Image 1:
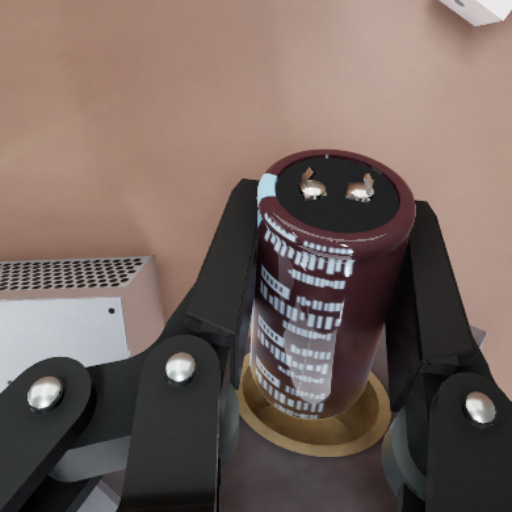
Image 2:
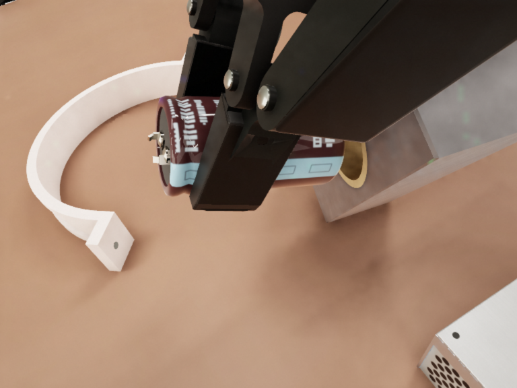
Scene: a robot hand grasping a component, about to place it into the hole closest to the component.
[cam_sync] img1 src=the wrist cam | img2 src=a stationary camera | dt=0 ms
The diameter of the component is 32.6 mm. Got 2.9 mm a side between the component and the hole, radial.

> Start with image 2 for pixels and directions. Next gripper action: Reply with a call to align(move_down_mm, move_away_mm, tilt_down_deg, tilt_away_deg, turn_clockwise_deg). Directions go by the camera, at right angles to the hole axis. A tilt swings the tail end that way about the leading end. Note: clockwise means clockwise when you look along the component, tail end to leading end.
align(-1.2, 1.4, 14, 18, 0)
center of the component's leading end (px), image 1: (308, 362)
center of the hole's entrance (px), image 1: (310, 389)
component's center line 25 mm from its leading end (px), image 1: (318, 303)
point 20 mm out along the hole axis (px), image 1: (322, 325)
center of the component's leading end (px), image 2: (321, 142)
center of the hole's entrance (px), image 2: (339, 133)
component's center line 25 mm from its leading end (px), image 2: (262, 144)
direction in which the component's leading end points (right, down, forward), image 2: [0.92, -0.08, 0.39]
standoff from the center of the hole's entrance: 8 mm
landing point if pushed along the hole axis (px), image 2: (341, 136)
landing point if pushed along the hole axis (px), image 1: (304, 388)
